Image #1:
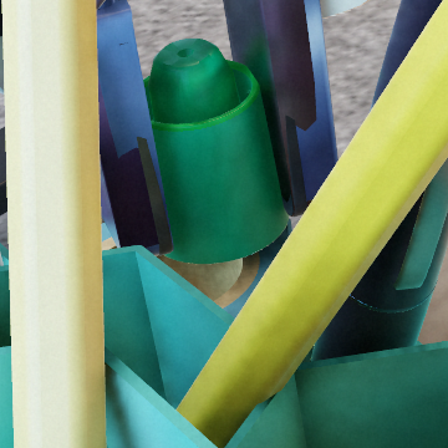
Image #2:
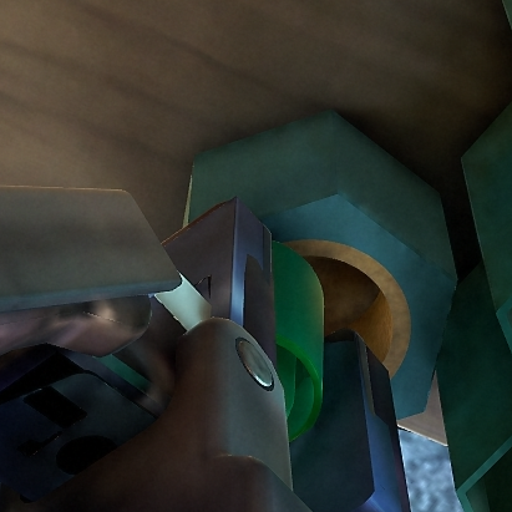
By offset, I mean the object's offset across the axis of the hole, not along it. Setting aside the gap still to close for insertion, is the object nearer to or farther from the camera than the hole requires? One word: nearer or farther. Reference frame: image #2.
nearer

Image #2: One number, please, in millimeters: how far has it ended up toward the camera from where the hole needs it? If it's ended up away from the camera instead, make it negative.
+5.6 mm

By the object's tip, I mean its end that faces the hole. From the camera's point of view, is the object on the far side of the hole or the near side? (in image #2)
The near side

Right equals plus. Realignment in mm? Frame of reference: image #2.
7.8 mm
